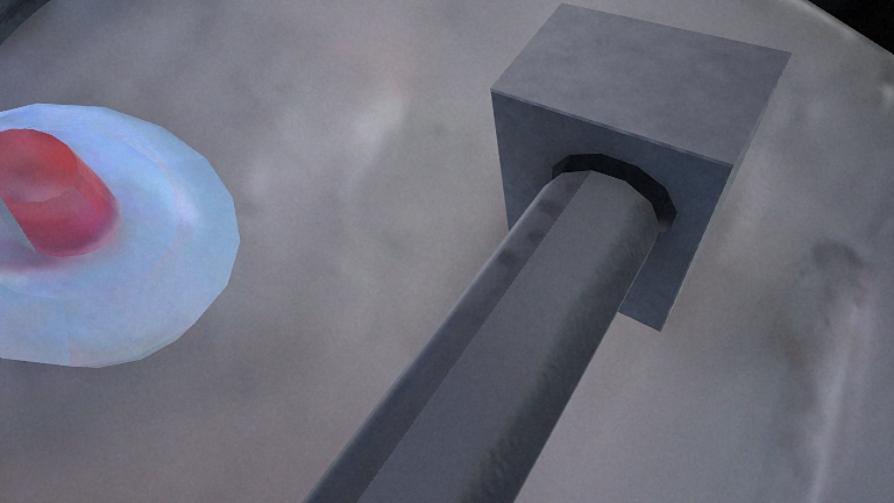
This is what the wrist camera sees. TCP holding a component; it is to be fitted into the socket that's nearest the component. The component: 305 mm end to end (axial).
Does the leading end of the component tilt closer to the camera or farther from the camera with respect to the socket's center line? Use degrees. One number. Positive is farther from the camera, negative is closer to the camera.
11
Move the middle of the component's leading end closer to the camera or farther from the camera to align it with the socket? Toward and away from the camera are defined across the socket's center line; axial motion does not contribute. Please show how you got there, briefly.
Leading end at (596, 216), socket at (609, 197)
Gap along the axis ≈ 5.7 mm
Pushed straight in, it lands at (605, 203)
Its miss has a component of 7.1 px farther from the camera
Scale that way ≈ 1.91 px/mm
Offset = 7.1 / 1.91 = 3.7 mm
Answer: Closer
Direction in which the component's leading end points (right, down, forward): [0.54, -0.65, 0.53]
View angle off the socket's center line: 54°
